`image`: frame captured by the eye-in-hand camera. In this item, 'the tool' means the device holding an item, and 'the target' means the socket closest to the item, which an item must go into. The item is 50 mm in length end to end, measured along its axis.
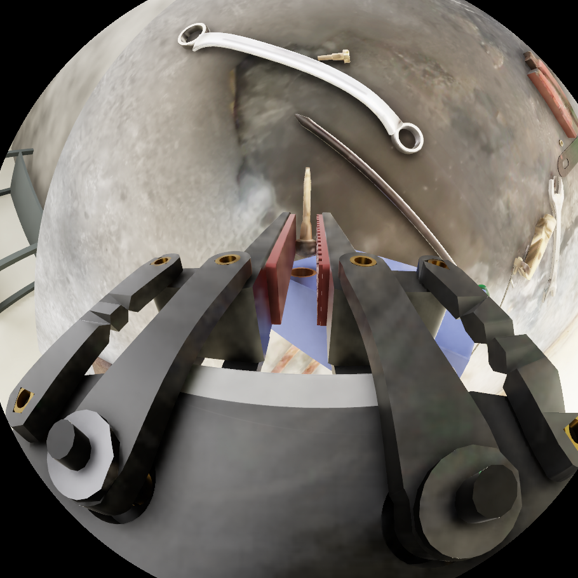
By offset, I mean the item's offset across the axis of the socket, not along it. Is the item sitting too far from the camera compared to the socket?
Yes

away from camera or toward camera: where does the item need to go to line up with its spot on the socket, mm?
toward camera, 2.7 mm

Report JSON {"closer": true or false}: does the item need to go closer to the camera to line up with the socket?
{"closer": true}

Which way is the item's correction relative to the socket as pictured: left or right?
Left

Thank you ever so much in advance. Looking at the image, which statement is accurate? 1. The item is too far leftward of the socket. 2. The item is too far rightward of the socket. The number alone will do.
2
